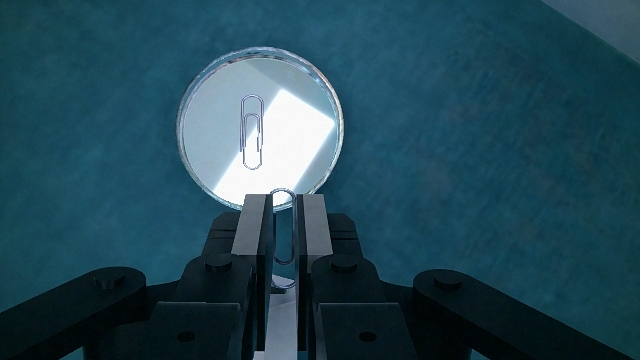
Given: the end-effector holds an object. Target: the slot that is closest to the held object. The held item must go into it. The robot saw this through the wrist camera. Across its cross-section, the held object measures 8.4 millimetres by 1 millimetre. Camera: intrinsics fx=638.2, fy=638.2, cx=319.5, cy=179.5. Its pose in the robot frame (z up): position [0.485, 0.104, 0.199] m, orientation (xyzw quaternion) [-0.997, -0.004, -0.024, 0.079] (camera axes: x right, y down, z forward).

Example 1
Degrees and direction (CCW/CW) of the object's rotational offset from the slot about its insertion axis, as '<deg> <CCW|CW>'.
7 CW
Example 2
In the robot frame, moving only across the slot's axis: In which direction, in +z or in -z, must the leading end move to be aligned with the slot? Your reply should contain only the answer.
-z
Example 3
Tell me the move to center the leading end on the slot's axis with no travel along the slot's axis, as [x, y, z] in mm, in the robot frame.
[-4.9, 0.8, -1.5]
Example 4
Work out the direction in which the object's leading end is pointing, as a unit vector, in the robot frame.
[0.00, -0.88, -0.48]
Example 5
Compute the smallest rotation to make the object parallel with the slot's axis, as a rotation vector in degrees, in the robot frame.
[0, 0, 0]
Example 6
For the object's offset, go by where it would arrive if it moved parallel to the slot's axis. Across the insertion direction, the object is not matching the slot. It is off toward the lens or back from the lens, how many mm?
Toward the lens, 2 mm.
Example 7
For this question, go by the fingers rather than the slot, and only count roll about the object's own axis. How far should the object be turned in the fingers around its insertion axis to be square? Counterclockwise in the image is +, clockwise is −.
6°
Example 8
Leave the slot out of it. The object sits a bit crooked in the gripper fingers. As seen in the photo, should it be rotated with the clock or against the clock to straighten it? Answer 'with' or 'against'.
against
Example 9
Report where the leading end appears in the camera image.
(283, 288)
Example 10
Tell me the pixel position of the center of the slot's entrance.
(265, 290)
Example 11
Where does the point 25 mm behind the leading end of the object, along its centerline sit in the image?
(283, 201)
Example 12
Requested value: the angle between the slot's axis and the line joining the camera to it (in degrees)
61°
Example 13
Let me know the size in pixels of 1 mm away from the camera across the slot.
1.9
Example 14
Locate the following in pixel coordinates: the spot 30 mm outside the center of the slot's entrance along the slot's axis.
(264, 184)
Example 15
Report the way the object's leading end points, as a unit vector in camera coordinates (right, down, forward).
[-0.02, 0.94, 0.34]
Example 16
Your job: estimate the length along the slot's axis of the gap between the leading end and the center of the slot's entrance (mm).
1 mm
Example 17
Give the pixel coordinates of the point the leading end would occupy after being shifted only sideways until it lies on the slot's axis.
(265, 285)
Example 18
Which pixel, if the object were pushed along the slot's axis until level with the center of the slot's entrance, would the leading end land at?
(283, 293)
